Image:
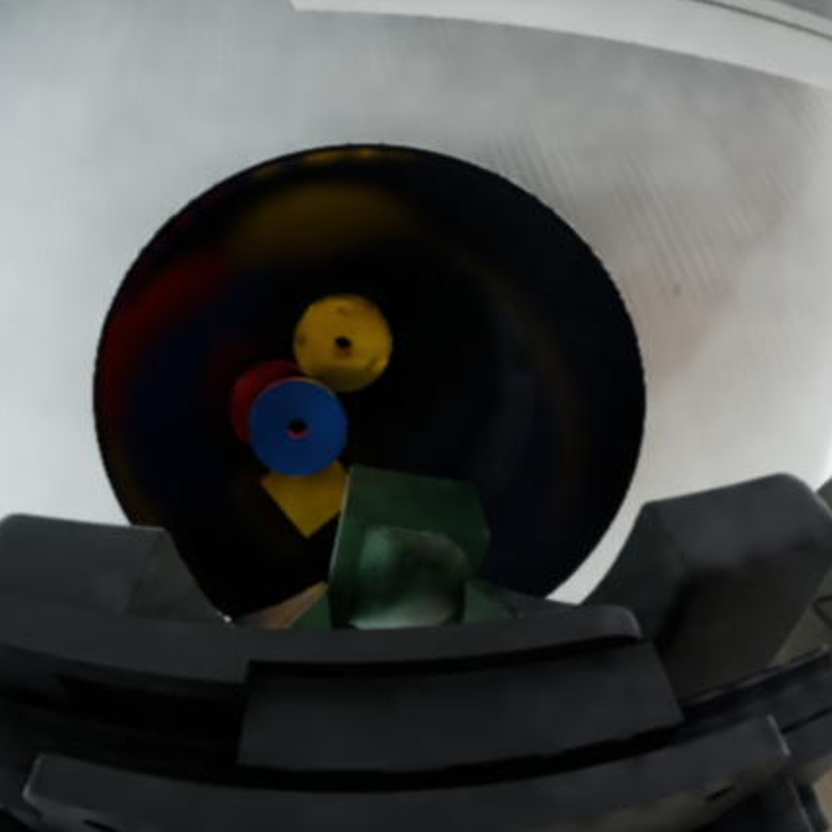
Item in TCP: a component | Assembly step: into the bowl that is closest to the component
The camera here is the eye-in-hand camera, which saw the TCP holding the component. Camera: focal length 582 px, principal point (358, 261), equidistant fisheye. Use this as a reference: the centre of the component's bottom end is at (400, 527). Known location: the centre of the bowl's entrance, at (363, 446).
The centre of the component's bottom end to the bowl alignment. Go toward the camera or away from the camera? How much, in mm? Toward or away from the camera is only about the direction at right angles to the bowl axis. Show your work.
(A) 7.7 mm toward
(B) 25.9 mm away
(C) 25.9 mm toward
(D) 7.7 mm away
Leading end at (400, 527), bowl at (363, 446)
Gap along the axis ≈ 2.6 mm
Pushed straight in, it lands at (400, 522)
Its miss has a component of 74.9 px away from the camera
Scale that way ≈ 2.89 px/mm
Offset = 74.9 / 2.89 = 25.9 mm
Answer: C
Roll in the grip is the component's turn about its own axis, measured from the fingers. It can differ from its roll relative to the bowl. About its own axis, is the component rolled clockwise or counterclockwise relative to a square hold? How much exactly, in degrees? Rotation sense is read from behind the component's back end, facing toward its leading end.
Clockwise, 13°
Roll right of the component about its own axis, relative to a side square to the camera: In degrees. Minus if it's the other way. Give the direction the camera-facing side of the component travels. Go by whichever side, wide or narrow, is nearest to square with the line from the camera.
12
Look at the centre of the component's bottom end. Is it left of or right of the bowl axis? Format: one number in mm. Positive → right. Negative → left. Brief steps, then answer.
Leading end at (400, 527), bowl at (363, 446)
Gap along the axis ≈ 2.6 mm
Pushed straight in, it lands at (400, 522)
Its miss has a component of 39.2 px right
Scale that way ≈ 3.37 px/mm
Offset = 39.2 / 3.37 = 11.6 mm
Answer: 11.6
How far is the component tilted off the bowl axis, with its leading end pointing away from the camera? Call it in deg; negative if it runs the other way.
1
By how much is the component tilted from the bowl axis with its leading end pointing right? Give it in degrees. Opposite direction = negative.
0
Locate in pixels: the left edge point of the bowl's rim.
(98, 426)
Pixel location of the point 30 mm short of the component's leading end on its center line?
(402, 586)
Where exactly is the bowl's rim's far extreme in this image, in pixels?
(360, 652)
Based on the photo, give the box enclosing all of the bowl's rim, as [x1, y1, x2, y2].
[97, 150, 640, 652]
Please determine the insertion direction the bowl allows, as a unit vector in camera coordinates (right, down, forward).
[0.05, -0.12, 0.99]
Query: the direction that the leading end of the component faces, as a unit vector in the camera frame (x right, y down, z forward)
[0.05, -0.10, 0.99]
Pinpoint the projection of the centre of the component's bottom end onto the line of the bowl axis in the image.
(363, 450)
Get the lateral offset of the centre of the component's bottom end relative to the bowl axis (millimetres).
28.5 mm
